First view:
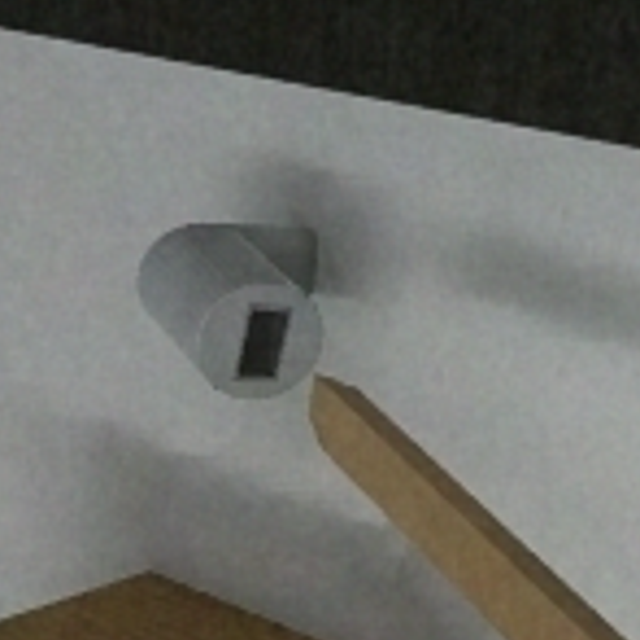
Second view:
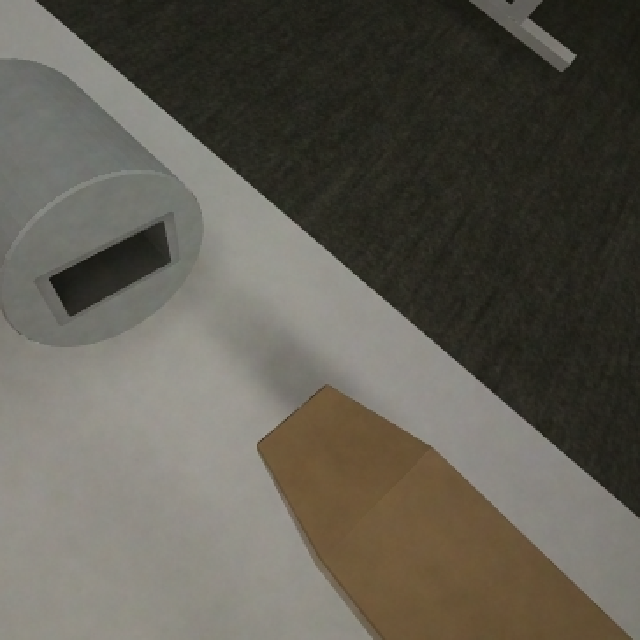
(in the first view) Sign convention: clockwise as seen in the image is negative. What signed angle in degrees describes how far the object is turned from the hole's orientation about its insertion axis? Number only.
5
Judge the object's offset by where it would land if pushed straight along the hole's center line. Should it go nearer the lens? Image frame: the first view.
No
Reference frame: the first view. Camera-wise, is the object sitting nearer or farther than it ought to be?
nearer
